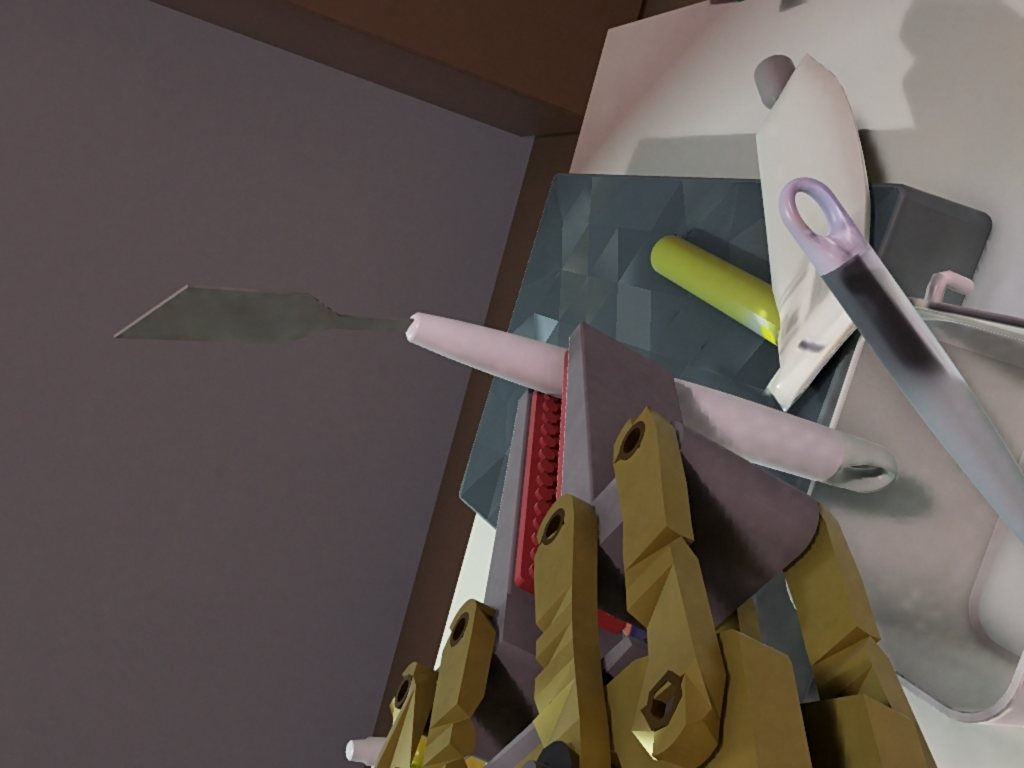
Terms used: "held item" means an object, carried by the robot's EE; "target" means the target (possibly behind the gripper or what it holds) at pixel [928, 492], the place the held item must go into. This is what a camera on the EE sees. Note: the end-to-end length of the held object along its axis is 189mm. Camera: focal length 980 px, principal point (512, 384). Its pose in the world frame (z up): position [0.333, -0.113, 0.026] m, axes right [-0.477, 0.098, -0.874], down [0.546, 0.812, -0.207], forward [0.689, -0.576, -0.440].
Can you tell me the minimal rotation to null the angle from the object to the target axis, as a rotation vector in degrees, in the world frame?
[-1, 3, 0]
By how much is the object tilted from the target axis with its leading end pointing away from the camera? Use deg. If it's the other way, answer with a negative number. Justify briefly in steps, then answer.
Leading end at (890, 475)
50 mm back along its center line: (746, 431)
If it were straight, that would be at (740, 439)
The difference has a component of 3.3 px toward the camera
At about 2.8 px/mm, that's 3.3 / 2.8 = 1.2 mm
Its rear end leans asin(1.2 / 50) = 1° that way, so its leading end points away from the camera
Answer: 1
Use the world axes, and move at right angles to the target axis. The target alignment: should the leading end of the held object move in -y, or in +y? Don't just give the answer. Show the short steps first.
Move down in the image ≈ 1.9 mm, along [0.64, 0.77, 0.00]
Move away from the camera ≈ -12.6 mm, along [0.77, -0.64, 0.00]
y: 1.9 × 0.77 + -12.6 × -0.64 = 9.5 mm
Answer: +y
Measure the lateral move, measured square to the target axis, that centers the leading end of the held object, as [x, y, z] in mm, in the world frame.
[-8.5, 9.5, 0.0]
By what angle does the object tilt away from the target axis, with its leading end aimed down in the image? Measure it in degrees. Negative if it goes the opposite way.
3
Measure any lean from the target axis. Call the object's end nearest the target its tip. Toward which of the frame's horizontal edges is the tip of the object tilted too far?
Toward the bottom edge
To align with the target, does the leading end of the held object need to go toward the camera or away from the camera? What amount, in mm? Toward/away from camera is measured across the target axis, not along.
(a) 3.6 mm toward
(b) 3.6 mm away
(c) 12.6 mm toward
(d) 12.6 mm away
c
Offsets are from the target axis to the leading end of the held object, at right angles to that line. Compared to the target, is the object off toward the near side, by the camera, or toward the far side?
Toward the far side, 12.6 mm.
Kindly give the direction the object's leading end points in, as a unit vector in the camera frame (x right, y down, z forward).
[0.85, 0.25, 0.46]
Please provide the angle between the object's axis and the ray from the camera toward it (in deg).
41 deg
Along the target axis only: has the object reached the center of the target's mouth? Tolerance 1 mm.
yes
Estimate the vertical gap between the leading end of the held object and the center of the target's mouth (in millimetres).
0.1 mm
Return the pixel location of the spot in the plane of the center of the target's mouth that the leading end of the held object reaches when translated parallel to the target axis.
(890, 475)
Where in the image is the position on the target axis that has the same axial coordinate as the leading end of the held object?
(928, 491)
